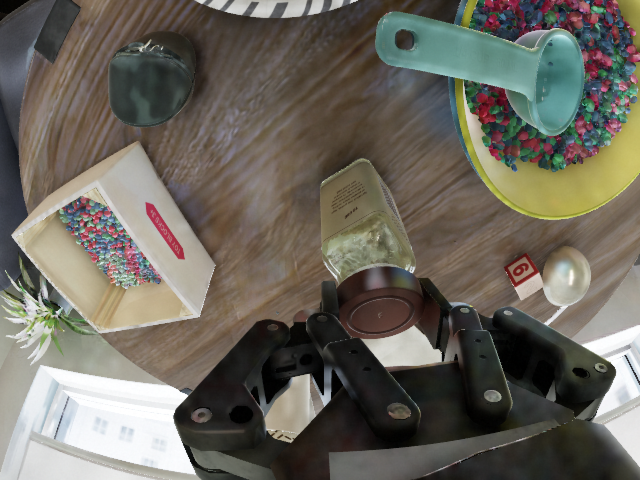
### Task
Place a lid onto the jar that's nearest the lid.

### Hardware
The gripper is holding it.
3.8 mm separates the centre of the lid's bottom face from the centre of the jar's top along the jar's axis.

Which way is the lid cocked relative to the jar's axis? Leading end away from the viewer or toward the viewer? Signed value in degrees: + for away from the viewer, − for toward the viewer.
-5
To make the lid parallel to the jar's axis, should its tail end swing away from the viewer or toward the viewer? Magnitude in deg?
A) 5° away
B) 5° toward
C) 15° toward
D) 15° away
B
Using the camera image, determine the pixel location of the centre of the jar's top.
(376, 290)
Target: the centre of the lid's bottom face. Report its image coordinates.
(377, 296)
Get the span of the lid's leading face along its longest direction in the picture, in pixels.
88 px
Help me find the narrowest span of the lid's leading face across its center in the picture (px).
52 px
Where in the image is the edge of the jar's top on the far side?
(380, 313)
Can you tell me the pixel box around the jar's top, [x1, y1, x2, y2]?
[339, 263, 412, 314]
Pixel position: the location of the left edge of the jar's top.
(339, 297)
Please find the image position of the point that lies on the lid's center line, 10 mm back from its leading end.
(380, 312)
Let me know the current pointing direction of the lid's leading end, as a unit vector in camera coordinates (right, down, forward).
[-0.03, -0.68, 0.73]
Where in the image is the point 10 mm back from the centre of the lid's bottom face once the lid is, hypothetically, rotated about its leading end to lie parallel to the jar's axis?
(379, 311)
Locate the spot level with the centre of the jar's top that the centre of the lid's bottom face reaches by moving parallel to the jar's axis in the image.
(376, 290)
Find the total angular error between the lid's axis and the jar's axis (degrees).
5°
